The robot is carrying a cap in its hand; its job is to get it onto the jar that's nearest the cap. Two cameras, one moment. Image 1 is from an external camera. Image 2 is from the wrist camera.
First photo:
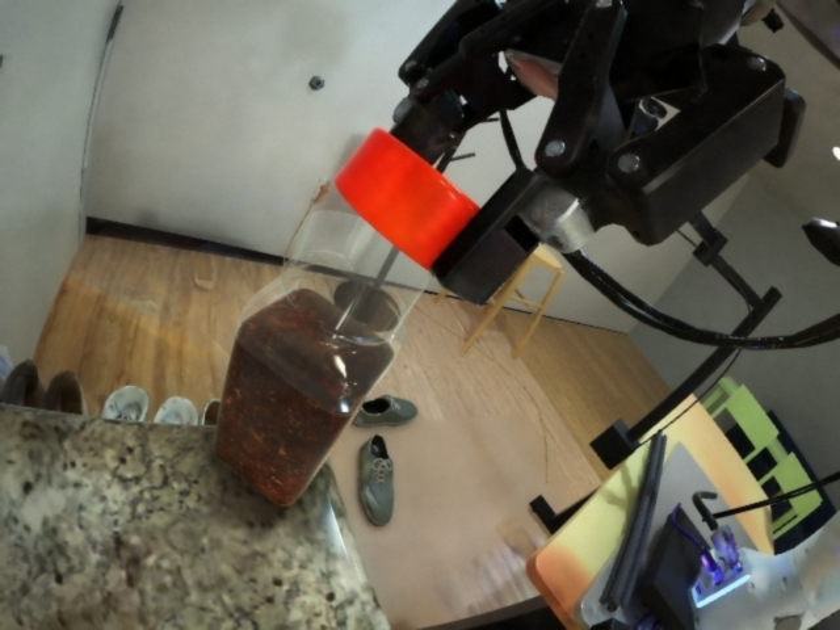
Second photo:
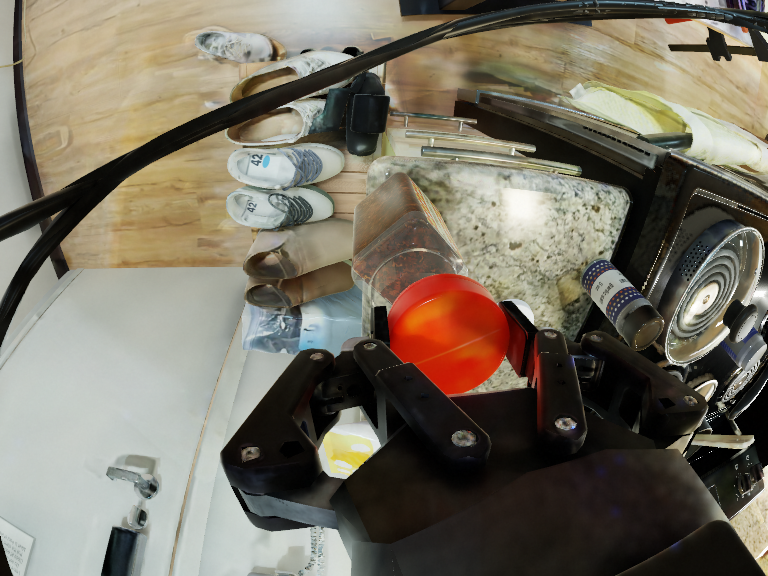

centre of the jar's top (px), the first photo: [368, 247]
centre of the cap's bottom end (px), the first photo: [402, 230]
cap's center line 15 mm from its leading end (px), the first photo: [431, 195]
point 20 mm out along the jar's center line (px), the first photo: [394, 200]
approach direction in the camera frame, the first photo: [-0.48, 0.72, 0.49]
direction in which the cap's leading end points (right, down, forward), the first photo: [-0.63, 0.71, 0.31]
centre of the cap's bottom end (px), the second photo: [443, 326]
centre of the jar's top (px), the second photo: [419, 313]
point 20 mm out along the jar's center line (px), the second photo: [425, 339]
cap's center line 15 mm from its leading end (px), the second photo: [448, 341]
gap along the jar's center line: 14.0 mm
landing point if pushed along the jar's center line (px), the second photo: [437, 308]
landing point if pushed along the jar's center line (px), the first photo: [383, 264]
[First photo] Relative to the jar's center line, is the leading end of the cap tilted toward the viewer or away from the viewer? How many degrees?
10 degrees toward
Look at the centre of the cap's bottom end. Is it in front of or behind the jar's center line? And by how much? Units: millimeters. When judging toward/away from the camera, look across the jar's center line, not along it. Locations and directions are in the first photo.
6.2 mm in front
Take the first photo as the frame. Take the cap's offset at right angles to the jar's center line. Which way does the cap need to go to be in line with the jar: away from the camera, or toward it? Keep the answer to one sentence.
It needs to go away from the camera.
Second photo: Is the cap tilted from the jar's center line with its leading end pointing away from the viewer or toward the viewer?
away
